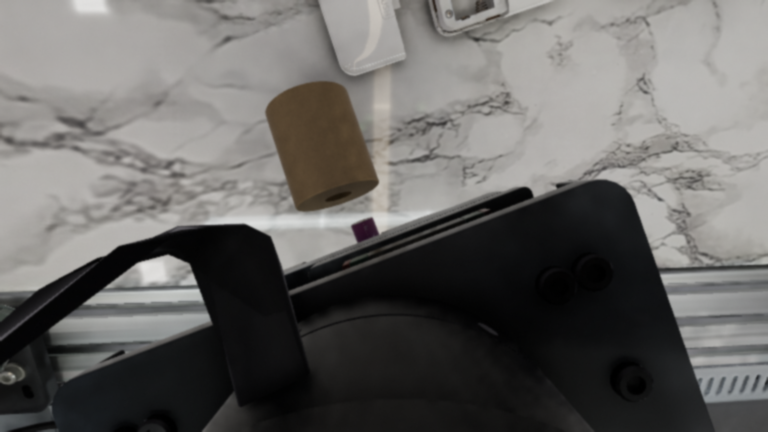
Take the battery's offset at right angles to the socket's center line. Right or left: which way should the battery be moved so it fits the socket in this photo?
left
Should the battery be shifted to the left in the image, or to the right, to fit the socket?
It should be shifted to the left.
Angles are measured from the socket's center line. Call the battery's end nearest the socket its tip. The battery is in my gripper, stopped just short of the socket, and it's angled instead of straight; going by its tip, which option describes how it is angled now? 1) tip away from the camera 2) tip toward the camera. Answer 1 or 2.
2
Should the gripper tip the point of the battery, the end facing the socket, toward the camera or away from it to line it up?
Away from it
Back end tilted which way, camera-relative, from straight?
Away from the camera.
